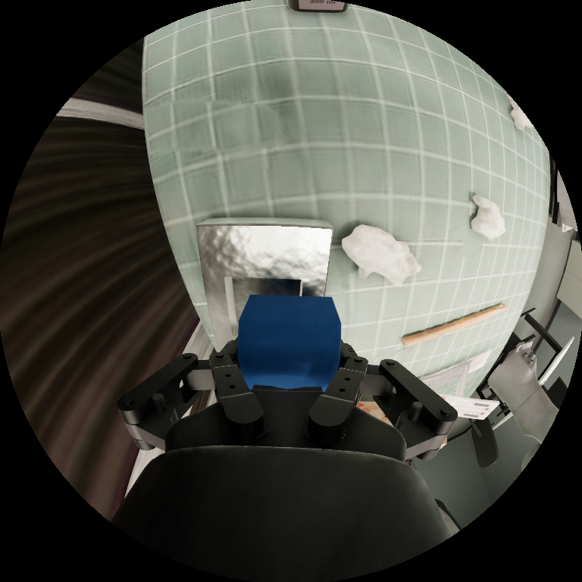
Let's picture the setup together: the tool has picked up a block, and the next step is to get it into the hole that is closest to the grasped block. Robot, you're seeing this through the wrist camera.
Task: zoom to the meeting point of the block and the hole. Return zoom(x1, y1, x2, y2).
zoom(160, 200, 390, 430)
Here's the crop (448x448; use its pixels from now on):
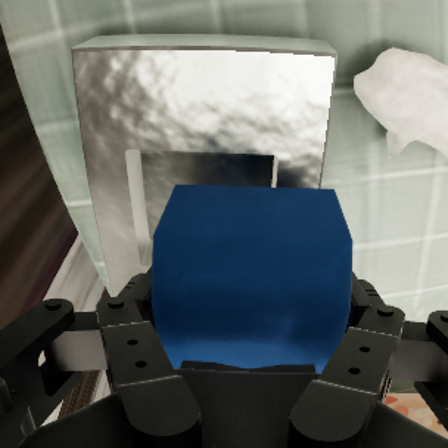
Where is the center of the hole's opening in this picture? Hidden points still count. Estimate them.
(201, 217)
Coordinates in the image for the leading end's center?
(253, 253)
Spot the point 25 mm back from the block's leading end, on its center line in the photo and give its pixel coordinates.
(251, 292)
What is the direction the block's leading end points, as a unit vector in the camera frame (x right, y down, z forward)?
[0.02, -0.42, 0.91]
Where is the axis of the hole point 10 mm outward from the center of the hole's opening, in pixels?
(199, 230)
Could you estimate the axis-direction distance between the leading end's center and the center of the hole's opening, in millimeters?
19.4 mm
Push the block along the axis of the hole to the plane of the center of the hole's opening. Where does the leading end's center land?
(253, 226)
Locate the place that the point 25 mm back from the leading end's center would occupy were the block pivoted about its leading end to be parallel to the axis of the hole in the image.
(253, 295)
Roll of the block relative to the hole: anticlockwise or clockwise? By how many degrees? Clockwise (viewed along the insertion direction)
Anticlockwise, 1 degree
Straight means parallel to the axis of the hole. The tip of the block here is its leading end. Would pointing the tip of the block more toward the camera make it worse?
No
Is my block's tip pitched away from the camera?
Yes.
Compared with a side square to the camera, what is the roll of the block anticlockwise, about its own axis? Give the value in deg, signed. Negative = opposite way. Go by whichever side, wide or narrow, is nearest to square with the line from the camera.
1
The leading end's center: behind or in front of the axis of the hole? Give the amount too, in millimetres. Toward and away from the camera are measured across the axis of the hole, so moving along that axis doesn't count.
Behind, 2.6 mm
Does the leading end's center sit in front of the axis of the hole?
No
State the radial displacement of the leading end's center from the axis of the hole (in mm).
24.5 mm
